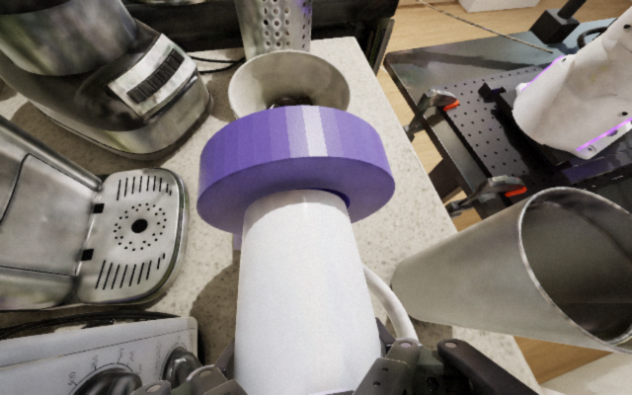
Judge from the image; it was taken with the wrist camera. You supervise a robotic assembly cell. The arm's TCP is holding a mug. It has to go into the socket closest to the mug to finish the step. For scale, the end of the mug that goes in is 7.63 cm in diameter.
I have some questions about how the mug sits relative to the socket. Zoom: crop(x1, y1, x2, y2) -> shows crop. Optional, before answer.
crop(90, 60, 420, 390)
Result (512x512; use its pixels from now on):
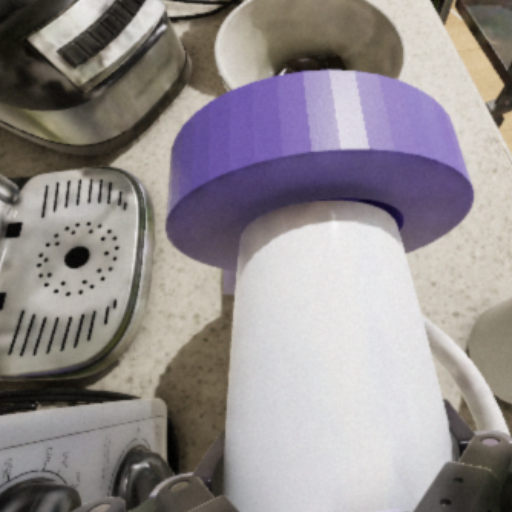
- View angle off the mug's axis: 68°
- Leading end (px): (319, 231)
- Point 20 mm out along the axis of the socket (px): (331, 271)

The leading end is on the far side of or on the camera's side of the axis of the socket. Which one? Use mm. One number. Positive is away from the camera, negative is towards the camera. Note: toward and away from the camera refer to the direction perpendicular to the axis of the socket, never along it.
-16.0

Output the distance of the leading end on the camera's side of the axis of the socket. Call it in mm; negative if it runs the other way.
+16.0
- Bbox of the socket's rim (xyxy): [246, 198, 403, 259]
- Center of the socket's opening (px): (327, 234)
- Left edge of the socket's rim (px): (248, 243)
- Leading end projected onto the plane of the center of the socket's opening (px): (318, 222)
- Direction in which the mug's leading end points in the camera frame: [-0.12, -0.91, 0.41]
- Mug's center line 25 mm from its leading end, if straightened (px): (325, 283)
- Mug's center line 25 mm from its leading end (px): (324, 283)

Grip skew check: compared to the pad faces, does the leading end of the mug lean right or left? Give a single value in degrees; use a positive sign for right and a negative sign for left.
0
